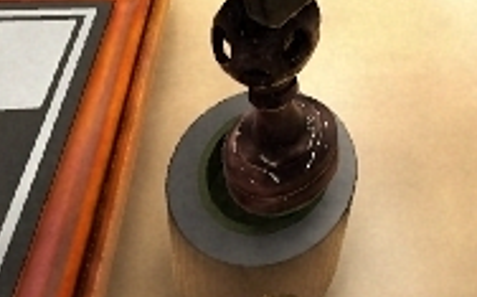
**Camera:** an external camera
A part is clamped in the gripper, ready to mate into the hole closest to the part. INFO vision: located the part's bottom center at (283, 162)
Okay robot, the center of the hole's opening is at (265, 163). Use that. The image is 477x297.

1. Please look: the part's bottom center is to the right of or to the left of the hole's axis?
Right
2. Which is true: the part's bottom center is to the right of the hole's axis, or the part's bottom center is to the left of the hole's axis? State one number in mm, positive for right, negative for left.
4.7
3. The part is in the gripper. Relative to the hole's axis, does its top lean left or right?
Left
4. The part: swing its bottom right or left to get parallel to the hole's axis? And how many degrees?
10° left
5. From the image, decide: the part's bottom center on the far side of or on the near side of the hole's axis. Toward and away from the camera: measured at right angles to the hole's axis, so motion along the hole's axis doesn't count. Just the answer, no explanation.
Near side
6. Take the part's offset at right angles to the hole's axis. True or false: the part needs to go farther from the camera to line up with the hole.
True
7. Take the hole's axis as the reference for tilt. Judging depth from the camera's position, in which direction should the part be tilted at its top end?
Toward the camera's position
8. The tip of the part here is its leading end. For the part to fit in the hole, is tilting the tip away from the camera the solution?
Yes
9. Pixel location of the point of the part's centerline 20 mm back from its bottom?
(275, 108)
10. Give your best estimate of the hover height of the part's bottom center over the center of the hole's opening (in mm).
5.7
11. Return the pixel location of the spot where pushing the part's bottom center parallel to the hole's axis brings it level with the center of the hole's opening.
(282, 174)
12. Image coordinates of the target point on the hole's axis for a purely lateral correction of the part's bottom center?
(266, 151)
